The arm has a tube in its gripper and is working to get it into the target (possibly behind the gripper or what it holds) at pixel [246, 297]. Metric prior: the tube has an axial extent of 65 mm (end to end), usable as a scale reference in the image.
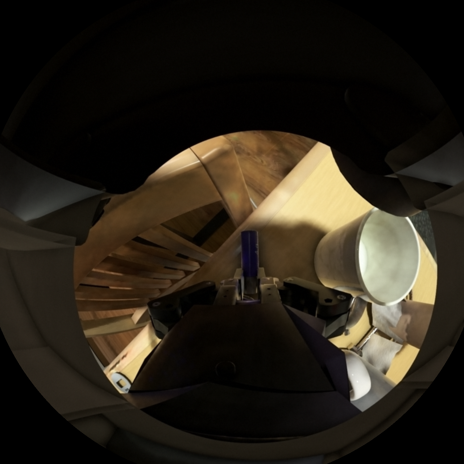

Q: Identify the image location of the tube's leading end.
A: [250, 292]
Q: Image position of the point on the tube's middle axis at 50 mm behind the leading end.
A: [249, 245]
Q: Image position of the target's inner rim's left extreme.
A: [240, 295]
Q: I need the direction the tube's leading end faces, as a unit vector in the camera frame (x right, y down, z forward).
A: [0.01, 0.98, -0.19]
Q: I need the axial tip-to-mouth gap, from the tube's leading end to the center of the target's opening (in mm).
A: 7.3 mm
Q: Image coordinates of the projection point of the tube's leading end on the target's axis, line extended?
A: [249, 291]
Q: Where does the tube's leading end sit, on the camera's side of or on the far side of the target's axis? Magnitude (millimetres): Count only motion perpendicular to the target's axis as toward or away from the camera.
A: Can't tell exactly from this view: probably between 12.0 mm to the camera's side and 11.0 mm to the far side. I'd look again from closer, or from another side.
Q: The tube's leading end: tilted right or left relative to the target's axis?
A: right
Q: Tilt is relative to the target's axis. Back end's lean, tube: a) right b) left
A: b
